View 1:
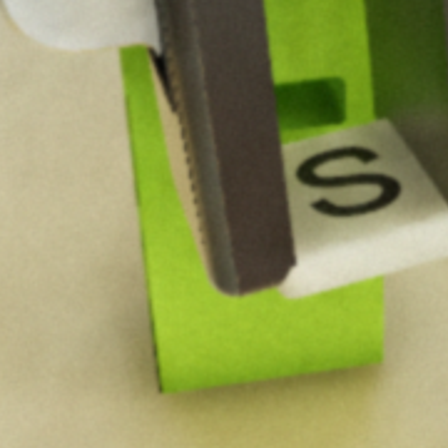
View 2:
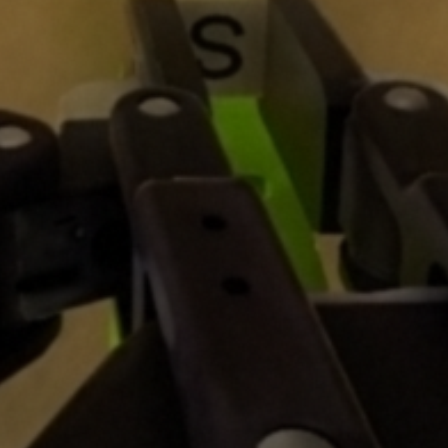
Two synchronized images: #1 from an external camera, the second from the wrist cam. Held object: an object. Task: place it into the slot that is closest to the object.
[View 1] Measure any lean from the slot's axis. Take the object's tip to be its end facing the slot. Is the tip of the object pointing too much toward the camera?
Yes
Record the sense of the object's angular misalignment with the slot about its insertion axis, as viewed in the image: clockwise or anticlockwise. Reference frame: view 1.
anticlockwise
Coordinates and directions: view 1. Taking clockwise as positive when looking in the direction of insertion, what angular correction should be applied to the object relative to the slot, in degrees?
6°
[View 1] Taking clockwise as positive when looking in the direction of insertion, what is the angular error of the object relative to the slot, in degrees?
-6°
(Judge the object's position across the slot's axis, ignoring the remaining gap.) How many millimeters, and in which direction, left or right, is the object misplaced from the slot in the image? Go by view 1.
4.5 mm, right
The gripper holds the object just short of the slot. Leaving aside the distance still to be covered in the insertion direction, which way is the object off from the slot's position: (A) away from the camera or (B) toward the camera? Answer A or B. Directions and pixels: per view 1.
B
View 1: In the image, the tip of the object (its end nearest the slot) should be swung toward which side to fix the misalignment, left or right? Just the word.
right
